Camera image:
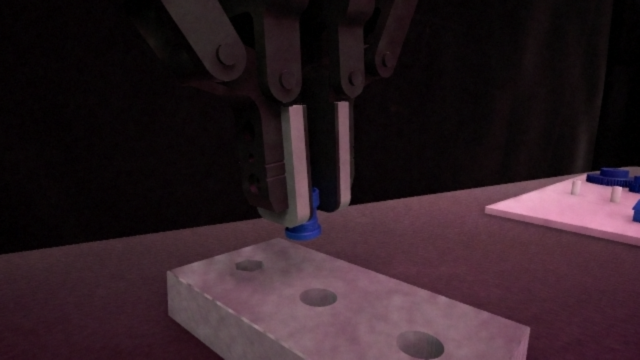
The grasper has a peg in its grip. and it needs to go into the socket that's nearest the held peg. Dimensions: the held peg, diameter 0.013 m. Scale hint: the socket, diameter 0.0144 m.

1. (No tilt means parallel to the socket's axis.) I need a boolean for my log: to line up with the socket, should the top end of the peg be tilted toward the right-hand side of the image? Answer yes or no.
yes

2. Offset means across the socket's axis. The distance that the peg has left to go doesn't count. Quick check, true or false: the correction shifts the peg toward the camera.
False

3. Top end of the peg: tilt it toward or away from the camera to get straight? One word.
away
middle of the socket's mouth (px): (318, 297)
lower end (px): (303, 233)
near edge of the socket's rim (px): (318, 306)
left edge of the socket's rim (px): (299, 296)
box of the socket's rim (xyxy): [299, 288, 337, 306]
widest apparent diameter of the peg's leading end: 36 px
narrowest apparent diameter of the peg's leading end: 14 px
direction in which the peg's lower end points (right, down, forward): [0.06, 0.97, 0.24]
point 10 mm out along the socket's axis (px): (319, 272)
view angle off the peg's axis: 68.2°
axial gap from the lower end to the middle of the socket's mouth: 25.6 mm
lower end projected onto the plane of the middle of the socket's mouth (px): (301, 300)
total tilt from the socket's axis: 6.6°
